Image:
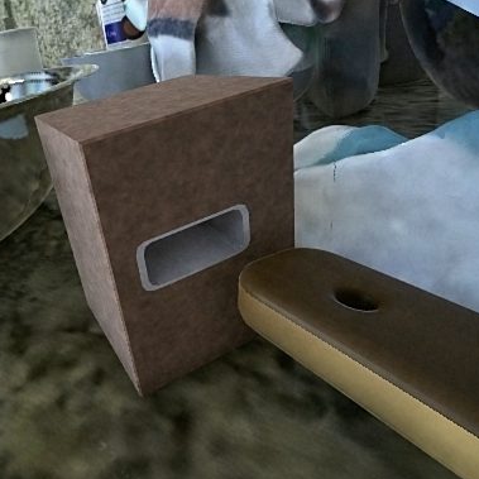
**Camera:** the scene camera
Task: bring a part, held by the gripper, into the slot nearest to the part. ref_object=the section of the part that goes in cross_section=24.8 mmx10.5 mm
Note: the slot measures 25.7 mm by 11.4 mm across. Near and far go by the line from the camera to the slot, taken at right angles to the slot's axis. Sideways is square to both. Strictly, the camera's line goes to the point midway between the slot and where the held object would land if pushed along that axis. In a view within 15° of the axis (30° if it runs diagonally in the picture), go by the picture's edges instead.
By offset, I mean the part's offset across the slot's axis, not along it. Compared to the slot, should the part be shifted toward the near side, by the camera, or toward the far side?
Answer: Toward the near side, 11.7 mm.
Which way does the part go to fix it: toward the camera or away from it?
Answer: Toward the camera, 11.7 mm.
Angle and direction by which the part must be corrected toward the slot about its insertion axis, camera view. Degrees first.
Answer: 9° counterclockwise
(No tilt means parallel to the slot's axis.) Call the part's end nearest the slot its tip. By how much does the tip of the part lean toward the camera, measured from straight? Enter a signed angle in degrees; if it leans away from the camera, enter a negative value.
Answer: 4°
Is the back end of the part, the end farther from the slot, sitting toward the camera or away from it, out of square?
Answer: Away from it
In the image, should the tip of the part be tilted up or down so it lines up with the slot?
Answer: up
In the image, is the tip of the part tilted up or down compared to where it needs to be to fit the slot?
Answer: down
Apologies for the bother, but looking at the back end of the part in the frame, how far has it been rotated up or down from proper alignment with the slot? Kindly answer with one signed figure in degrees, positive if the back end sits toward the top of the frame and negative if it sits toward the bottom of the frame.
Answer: +3°
